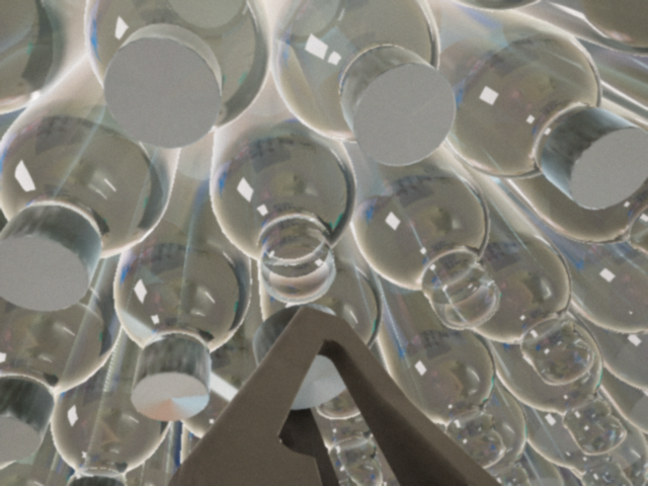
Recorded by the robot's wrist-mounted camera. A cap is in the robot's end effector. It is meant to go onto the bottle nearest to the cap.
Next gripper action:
Tilt the cap's tail end 8 deg left and 5 deg towards the camera, pivoting on its leading end. Shift the cap 0.0040 m right and 0.0094 m towards the camera. Then push it straight on.
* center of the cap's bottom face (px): x=296, y=336
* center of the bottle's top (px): x=299, y=276
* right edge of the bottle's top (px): x=336, y=269
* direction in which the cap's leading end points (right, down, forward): [-0.30, -0.60, 0.74]
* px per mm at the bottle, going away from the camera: 2.4
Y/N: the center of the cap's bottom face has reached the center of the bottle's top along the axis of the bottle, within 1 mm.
no
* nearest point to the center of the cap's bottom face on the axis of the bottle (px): x=306, y=312
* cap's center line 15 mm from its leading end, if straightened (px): x=302, y=373
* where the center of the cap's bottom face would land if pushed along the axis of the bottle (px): x=291, y=299
